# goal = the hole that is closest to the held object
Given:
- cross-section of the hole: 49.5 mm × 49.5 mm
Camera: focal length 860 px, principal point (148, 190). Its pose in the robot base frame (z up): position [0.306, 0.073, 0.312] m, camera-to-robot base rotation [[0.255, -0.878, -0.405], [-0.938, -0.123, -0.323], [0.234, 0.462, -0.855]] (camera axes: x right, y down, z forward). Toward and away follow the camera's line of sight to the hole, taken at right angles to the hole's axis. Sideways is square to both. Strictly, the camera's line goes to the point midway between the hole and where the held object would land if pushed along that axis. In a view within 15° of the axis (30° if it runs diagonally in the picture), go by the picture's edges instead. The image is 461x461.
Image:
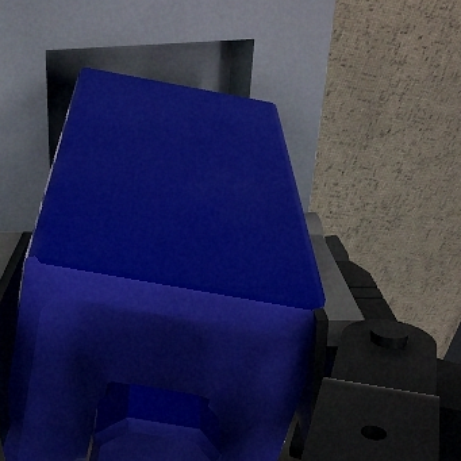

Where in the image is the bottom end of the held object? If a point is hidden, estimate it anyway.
(160, 171)

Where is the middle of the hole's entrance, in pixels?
(150, 141)

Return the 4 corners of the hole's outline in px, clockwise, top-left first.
(44, 49), (255, 37), (239, 220), (51, 239)

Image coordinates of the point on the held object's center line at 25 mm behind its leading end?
(158, 226)

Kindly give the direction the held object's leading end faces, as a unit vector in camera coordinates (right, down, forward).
[0.03, -0.47, 0.88]

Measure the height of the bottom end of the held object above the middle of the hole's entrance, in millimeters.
11

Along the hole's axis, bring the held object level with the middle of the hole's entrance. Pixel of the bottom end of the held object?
(149, 151)

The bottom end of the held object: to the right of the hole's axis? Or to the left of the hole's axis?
left

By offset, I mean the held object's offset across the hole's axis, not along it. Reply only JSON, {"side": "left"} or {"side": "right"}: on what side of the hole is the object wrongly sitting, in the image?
{"side": "left"}

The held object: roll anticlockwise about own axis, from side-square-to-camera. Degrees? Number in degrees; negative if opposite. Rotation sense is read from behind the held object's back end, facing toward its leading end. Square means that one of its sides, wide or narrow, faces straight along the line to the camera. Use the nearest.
-9

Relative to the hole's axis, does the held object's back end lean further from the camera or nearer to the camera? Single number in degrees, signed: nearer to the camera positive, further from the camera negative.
7

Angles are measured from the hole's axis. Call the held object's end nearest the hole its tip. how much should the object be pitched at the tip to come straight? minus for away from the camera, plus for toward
+7°

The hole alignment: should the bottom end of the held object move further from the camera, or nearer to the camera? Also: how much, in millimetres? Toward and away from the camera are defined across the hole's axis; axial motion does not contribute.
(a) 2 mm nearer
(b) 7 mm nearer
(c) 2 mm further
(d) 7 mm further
a

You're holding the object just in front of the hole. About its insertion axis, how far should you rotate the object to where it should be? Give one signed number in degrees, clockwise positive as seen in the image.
-9°

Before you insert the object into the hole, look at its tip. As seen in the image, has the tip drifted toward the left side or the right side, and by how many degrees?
The right side, 14 degrees

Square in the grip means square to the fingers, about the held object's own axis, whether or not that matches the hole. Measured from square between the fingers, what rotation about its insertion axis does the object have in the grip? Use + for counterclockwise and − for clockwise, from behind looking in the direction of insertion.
-11°

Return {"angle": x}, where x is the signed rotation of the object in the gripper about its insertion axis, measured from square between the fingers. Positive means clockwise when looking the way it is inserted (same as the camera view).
{"angle": 11}

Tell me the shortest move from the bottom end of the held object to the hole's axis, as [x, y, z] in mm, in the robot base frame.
[2.4, 0.5, 0.0]

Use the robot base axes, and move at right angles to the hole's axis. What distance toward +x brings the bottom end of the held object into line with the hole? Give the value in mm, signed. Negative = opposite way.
2

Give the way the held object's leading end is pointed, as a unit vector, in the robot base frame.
[0.07, -0.26, -0.96]
